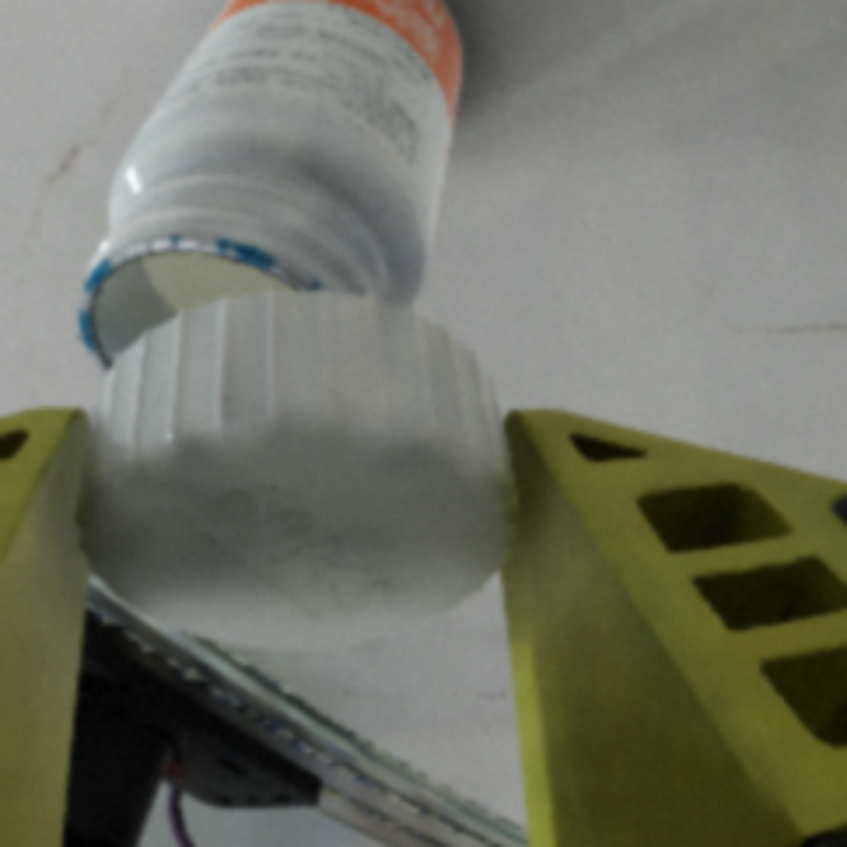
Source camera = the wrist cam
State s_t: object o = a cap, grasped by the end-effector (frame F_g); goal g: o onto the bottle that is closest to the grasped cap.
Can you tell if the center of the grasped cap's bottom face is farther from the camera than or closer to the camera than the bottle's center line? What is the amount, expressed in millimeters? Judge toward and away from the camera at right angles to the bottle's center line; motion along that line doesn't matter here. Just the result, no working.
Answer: Closer, 7 mm
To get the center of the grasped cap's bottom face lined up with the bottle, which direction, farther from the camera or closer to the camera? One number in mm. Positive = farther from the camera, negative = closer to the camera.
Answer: +7
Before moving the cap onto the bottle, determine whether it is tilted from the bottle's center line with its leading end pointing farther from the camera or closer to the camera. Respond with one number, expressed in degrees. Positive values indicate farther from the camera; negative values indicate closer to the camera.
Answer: +4
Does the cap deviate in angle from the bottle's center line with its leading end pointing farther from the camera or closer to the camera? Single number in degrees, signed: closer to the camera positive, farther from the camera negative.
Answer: -4
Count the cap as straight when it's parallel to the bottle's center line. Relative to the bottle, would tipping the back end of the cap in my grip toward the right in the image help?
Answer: No
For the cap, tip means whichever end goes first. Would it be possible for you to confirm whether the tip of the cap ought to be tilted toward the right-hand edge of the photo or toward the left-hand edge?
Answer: It ought to be tilted toward the right-hand edge.
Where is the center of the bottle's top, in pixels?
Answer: x=217, y=357
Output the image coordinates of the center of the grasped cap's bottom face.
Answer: x=295, y=434
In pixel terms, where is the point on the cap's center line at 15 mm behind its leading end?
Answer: x=298, y=556
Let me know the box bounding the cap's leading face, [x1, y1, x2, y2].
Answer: [92, 287, 497, 541]
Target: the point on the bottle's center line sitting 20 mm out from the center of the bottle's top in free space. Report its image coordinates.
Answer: x=161, y=490
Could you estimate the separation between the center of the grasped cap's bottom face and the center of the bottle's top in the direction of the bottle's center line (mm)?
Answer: 12 mm
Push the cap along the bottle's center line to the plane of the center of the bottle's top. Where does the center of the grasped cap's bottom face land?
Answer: x=321, y=352
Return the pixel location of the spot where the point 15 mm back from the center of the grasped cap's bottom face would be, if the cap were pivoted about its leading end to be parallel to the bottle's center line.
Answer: x=257, y=552
